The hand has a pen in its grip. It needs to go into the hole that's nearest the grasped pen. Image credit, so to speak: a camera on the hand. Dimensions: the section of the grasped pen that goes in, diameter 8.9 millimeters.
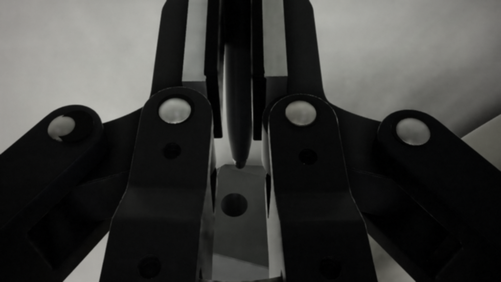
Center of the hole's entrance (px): [234, 204]
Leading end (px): [240, 165]
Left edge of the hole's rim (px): [220, 205]
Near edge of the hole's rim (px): [234, 216]
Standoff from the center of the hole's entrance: 21.0 mm
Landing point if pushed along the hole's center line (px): [240, 195]
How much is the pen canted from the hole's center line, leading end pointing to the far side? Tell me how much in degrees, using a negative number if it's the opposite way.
1
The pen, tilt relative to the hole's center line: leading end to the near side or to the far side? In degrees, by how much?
Far side, 1 deg
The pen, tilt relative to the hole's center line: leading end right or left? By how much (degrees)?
Left, 1 deg
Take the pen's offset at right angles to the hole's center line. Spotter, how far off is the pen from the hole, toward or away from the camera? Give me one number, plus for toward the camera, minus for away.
-4.2 mm
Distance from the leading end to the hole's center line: 4.8 mm
